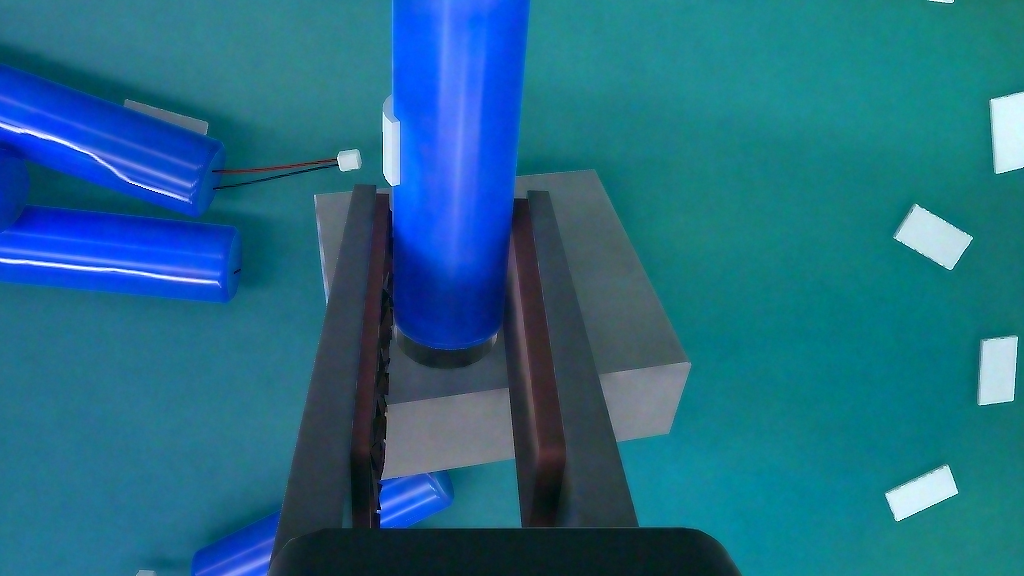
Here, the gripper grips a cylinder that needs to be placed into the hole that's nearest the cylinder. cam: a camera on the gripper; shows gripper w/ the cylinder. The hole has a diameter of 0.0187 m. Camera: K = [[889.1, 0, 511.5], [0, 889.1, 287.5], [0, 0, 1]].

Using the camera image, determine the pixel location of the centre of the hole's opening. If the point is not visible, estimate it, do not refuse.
(445, 329)

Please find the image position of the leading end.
(448, 319)

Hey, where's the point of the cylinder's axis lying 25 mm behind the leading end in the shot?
(454, 184)

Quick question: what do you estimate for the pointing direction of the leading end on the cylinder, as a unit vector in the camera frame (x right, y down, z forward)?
[-0.08, 0.82, 0.57]

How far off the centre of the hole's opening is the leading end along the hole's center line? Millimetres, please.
12.9 mm

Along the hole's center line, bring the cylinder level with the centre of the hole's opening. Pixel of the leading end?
(446, 370)

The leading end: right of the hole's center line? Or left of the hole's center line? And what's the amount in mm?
Right, 0.4 mm

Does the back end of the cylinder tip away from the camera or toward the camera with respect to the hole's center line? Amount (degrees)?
Away, 9.8 degrees

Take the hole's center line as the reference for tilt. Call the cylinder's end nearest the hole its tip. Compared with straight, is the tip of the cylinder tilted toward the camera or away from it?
The tip is tilted 9.8° toward the camera.

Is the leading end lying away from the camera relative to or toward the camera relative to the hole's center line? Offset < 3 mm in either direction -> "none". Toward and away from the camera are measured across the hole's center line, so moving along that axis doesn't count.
Toward

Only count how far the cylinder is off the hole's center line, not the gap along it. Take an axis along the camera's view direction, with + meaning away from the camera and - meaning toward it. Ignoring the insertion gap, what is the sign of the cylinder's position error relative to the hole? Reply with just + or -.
-

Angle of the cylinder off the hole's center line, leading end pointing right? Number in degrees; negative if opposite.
-0.5
